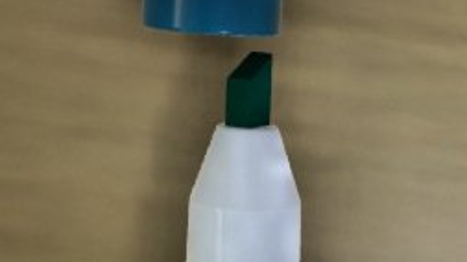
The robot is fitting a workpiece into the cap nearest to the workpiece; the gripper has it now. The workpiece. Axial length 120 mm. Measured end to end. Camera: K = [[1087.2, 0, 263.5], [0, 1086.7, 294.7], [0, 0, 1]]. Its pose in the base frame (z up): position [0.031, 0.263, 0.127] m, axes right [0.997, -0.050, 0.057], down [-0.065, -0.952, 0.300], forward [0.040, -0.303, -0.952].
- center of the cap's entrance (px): (211, 30)
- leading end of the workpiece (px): (254, 52)
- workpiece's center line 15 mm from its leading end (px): (249, 193)
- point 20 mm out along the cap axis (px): (201, 215)
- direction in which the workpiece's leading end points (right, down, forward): [0.04, -0.96, -0.28]
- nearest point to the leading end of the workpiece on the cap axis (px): (210, 48)
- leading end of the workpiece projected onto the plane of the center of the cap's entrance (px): (255, 34)

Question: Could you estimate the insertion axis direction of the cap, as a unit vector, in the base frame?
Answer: [0.12, 0.99, -0.01]

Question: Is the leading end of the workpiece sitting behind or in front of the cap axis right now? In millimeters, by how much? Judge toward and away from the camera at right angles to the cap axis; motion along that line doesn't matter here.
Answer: Can't tell exactly from this view: somewhere between 7.0 mm in front and 8.0 mm behind. I'd look again from closer, or from another side.

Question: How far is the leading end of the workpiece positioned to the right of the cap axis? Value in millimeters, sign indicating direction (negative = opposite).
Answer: +4.7

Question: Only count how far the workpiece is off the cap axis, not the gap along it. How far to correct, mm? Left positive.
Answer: 4.7 mm

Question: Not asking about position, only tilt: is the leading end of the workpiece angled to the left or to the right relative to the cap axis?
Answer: left

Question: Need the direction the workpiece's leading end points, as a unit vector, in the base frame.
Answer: [0.09, 1.00, -0.02]
